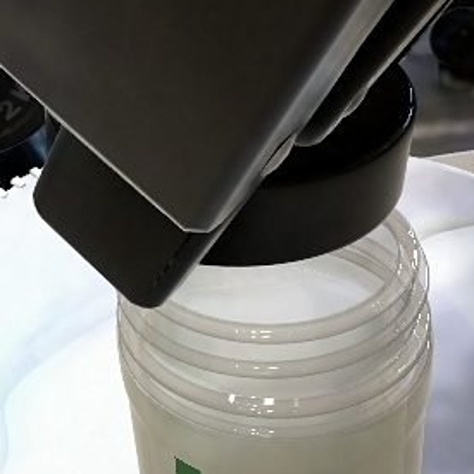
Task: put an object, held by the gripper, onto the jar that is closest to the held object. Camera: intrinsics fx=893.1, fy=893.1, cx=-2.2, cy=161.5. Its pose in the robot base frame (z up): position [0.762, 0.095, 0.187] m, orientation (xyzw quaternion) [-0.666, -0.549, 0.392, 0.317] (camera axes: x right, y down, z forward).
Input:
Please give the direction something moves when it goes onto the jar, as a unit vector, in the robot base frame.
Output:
[0.00, 0.00, -1.00]
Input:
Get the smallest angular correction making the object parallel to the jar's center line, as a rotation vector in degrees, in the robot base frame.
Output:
[5, -3, 0]
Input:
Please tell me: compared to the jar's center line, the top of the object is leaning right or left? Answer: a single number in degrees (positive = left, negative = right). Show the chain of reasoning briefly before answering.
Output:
Lower end at [218, 158]
10 mm back along its center line: [221, 98]
If it were straight, that would be at [214, 97]
The difference has a component of 6.9 px right
At about 7.33 px/mm, that's 6.9 / 7.33 = 0.9 mm
Its top leans asin(0.9 / 10) = 5° that way, so its lower end points left
Answer: -5
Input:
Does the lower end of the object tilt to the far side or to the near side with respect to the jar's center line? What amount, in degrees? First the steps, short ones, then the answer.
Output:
Lower end at [218, 158]
10 mm back along its center line: [221, 98]
If it were straight, that would be at [214, 97]
The difference has a component of 1.1 px to the near side
At about 3.27 px/mm, that's 1.1 / 3.27 = 0.3 mm
Its top leans asin(0.3 / 10) = 2° that way, so its lower end points to the far side
Answer: far side, 2°
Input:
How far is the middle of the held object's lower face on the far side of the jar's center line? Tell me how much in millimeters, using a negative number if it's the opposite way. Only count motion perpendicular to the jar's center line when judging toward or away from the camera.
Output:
1.8
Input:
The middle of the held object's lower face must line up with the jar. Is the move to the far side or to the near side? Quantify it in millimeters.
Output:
near side, 1.8 mm
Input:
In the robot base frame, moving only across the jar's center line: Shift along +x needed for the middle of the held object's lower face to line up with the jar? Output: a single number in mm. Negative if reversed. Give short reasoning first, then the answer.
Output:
Move right ≈ 5.9 mm, along [0.29, 0.96, 0.00]
Move to the far side ≈ -1.8 mm, along [-0.96, 0.29, 0.00]
x: 5.9 × 0.29 + -1.8 × -0.96 = 3.4 mm
Answer: 3.4
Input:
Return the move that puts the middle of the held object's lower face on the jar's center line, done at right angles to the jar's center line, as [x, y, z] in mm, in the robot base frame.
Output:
[3.4, 5.1, 0.0]
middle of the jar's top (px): [263, 238]
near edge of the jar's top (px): [271, 336]
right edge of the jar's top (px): [419, 234]
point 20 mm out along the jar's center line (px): [259, 121]
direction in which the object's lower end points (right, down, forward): [0.09, 0.84, 0.54]
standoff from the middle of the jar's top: 13.4 mm
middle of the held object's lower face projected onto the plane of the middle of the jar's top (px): [222, 232]
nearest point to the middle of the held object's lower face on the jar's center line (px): [260, 162]
